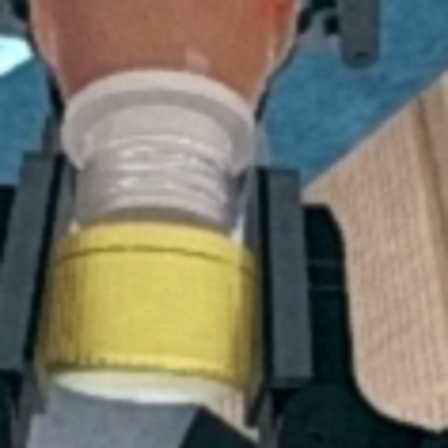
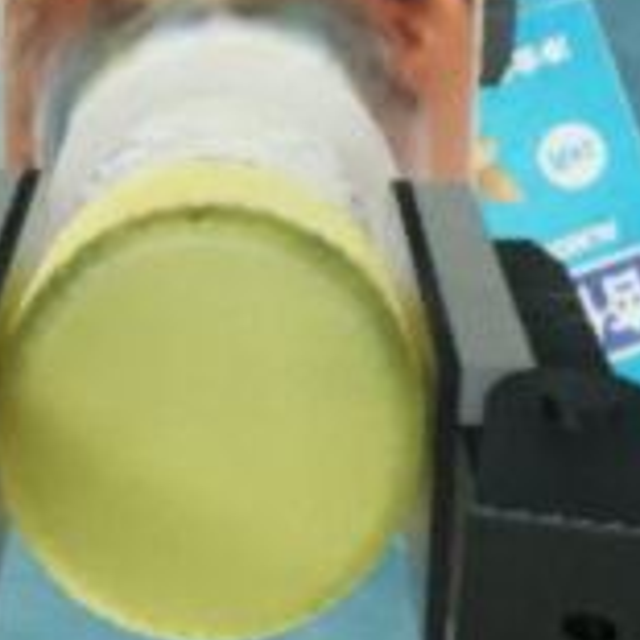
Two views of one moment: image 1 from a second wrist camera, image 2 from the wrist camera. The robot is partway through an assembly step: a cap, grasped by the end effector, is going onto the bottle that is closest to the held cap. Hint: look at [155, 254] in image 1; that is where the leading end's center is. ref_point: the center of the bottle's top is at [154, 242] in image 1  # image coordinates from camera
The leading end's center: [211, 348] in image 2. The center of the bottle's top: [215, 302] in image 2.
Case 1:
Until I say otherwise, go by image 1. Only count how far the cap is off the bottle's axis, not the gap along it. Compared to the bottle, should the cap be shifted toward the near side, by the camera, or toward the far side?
Toward the far side, 3 mm.

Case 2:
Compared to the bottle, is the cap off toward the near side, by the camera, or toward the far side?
Toward the near side, 3 mm.

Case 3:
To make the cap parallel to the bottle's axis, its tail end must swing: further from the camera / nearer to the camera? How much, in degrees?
Nearer, 8°

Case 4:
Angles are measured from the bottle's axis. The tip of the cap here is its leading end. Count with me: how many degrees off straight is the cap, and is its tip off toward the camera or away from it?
8 degrees, toward the camera.
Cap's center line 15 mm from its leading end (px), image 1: [149, 347]
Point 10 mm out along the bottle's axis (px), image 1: [153, 299]
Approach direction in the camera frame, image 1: [0.02, -0.77, 0.64]
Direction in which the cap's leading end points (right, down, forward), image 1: [0.05, -0.85, 0.53]
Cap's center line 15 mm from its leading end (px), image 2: [209, 405]
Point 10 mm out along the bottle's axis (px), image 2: [210, 351]
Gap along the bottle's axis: 3 mm
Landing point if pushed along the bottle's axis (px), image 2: [213, 332]
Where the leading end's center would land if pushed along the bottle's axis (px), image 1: [156, 235]
